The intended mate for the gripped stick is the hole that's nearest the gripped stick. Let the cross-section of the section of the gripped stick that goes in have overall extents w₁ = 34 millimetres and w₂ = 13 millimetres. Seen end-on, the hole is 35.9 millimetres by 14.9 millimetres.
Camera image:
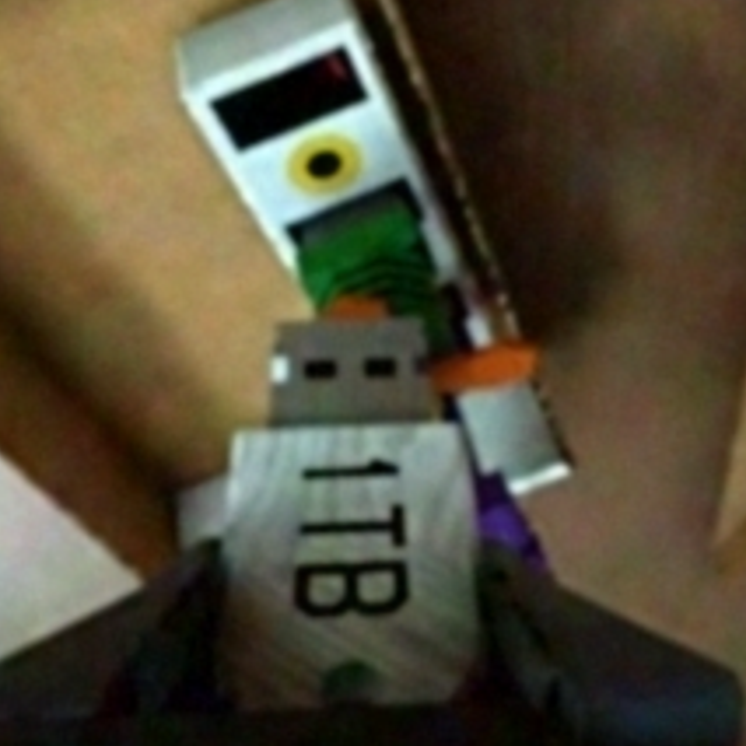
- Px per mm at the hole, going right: 3.5
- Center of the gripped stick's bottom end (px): [350, 336]
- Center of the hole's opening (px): [290, 100]
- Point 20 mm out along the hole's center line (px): [301, 142]
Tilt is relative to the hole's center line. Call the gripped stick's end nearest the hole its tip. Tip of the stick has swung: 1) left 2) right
2
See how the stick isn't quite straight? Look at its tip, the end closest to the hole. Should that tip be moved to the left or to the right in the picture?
Left
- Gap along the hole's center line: 93.5 mm
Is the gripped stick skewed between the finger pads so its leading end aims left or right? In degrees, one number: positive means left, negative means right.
0
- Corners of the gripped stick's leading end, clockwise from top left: [276, 318], [422, 313], [422, 354], [280, 359]
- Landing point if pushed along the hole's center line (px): [289, 100]
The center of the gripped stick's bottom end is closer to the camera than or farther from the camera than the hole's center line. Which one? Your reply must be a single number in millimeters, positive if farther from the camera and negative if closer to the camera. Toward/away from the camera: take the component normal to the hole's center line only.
0.1
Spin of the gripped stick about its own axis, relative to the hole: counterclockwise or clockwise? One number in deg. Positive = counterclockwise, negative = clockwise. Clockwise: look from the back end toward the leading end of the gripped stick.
-20
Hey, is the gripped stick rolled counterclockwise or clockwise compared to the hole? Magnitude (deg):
Clockwise, 20°
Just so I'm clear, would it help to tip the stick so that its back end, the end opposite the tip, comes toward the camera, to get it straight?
No
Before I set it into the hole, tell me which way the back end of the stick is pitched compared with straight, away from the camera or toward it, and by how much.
Toward the camera by 9°
